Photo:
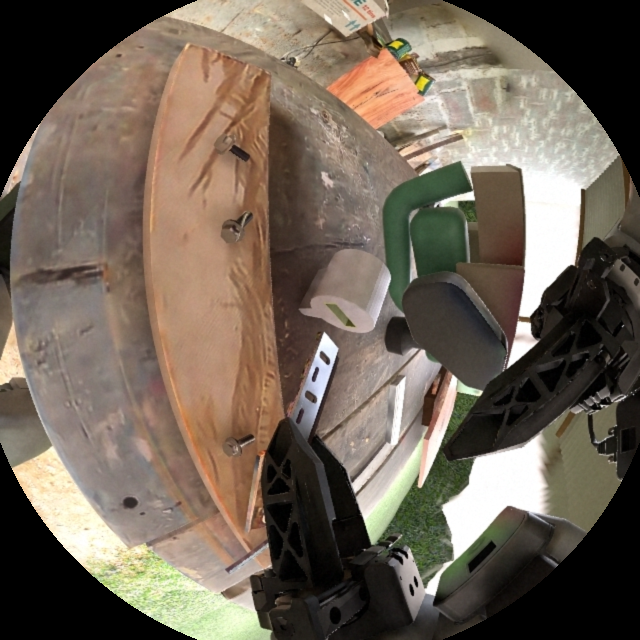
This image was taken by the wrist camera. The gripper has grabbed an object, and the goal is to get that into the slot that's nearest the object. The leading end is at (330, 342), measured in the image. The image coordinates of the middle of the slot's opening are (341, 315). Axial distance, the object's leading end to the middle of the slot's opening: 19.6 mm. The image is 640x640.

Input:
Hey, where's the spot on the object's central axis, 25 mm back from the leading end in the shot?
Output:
(317, 378)
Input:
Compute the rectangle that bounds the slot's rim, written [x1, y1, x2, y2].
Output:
[325, 303, 355, 327]
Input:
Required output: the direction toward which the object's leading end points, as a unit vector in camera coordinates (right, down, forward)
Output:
[0.31, -0.78, 0.54]
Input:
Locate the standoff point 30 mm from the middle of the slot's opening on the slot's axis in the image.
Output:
(323, 357)
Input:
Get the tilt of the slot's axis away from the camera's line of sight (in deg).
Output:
66.8
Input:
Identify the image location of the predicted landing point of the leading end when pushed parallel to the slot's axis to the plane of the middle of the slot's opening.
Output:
(341, 315)
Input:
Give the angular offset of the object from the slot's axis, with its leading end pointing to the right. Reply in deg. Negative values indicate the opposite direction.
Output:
-4.2
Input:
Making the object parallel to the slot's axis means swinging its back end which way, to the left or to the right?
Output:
left
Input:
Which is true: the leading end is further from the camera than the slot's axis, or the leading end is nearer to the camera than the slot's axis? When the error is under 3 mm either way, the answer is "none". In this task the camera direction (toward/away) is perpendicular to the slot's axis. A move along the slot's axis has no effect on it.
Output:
none
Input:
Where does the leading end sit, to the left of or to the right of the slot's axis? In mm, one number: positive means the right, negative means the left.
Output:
0
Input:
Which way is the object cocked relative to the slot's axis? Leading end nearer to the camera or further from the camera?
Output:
further
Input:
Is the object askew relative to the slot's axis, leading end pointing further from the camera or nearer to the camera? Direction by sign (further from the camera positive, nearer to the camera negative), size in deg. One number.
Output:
12.2
